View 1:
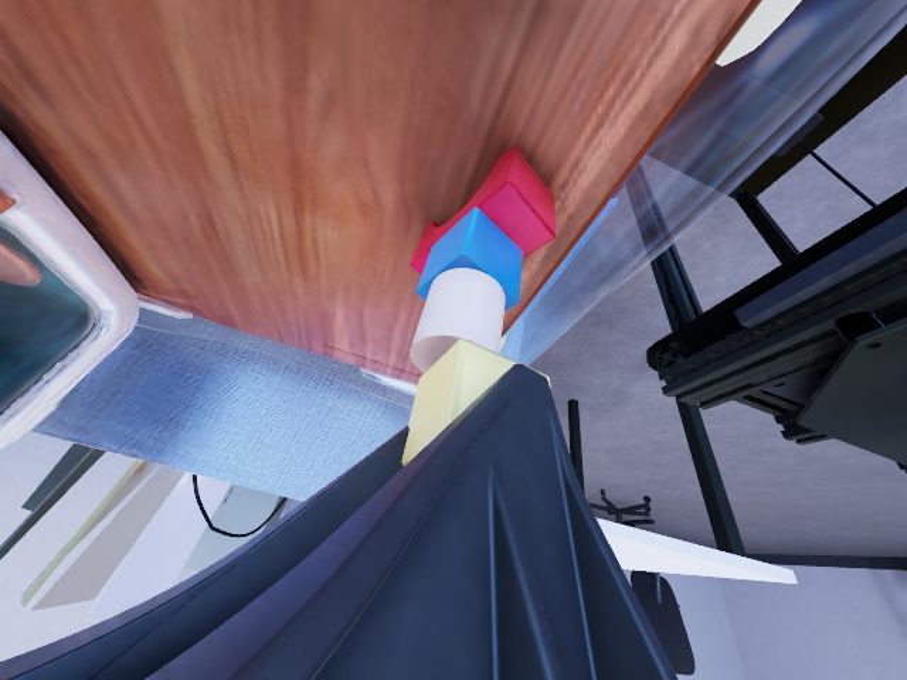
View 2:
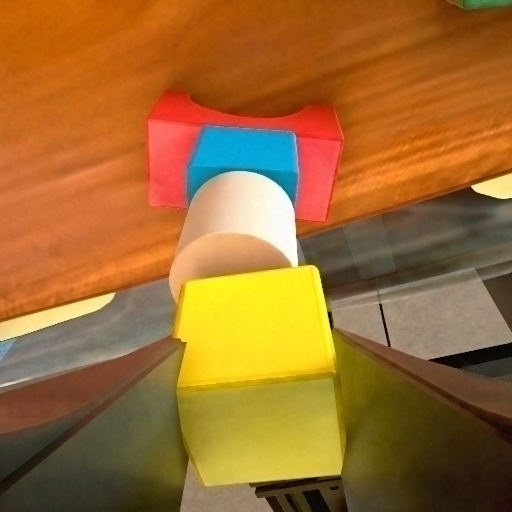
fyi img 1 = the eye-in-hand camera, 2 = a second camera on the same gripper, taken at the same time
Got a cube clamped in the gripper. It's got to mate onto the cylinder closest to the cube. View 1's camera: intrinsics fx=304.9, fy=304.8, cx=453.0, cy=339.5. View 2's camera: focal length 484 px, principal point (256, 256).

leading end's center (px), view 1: (480, 377)
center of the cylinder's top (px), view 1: (452, 363)
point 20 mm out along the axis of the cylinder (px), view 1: (440, 422)
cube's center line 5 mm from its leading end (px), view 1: (479, 391)
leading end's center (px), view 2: (259, 324)
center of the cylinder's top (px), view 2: (233, 287)
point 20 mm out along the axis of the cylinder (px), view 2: (226, 354)
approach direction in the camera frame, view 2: [0.03, -0.56, 0.82]
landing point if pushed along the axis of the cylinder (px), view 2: (259, 314)
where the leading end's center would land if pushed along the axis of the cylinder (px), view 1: (482, 368)
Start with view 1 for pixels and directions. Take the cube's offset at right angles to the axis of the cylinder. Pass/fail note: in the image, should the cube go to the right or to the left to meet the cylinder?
To the left
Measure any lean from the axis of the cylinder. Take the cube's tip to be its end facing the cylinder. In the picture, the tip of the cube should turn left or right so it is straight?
right
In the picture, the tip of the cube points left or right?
left
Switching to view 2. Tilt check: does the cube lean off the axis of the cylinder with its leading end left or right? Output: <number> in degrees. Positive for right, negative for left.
-2
